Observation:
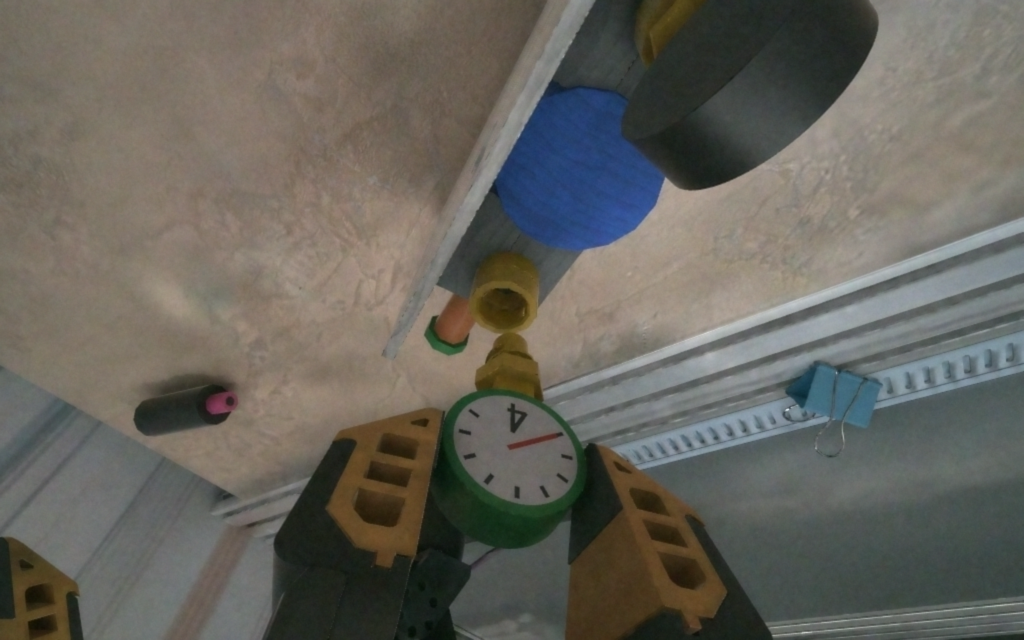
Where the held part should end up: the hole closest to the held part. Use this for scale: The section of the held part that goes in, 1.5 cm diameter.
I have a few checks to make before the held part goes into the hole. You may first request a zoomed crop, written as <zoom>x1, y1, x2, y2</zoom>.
<zoom>440, 270, 660, 490</zoom>
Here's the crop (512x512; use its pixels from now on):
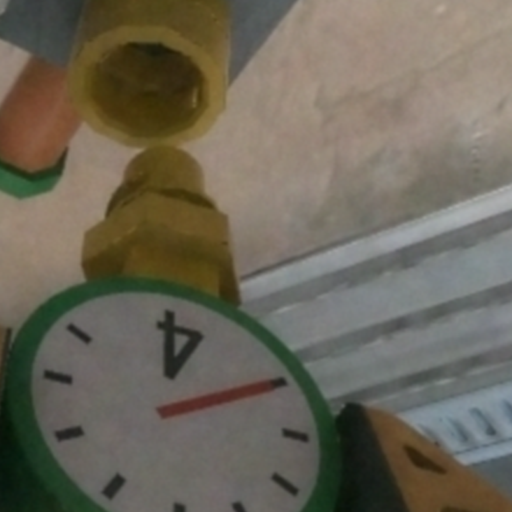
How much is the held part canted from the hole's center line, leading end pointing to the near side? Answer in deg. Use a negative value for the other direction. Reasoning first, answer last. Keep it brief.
Leading end at (163, 173)
50 mm back along its center line: (160, 386)
If it were straight, that would be at (133, 405)
The difference has a component of 20.7 px to the near side
At about 3.99 px/mm, that's 20.7 / 3.99 = 5.2 mm
Its back end leans asin(5.2 / 50) = 6° that way, so its leading end points to the far side
Answer: -6
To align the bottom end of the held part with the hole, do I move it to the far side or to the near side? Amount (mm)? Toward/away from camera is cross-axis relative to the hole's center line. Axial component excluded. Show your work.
Leading end at (163, 173), hole at (146, 91)
Gap along the axis ≈ 10.2 mm
Pushed straight in, it lands at (168, 136)
Its miss has a component of 41.3 px to the far side
Scale that way ≈ 4.04 px/mm
Offset = 41.3 / 4.04 = 10.2 mm
Answer: Near side, 10.2 mm
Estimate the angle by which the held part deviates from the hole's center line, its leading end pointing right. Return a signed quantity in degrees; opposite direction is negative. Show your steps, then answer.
Leading end at (163, 173)
50 mm back along its center line: (160, 386)
If it were straight, that would be at (133, 405)
The difference has a component of 23.0 px right
At about 6.79 px/mm, that's 23.0 / 6.79 = 3.4 mm
Its back end leans asin(3.4 / 50) = 4° that way, so its leading end points left
Answer: -4
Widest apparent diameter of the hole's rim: 120 px
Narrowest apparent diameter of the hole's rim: 91 px
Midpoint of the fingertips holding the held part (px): (170, 380)
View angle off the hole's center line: 40 deg
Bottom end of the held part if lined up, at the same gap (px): (140, 128)
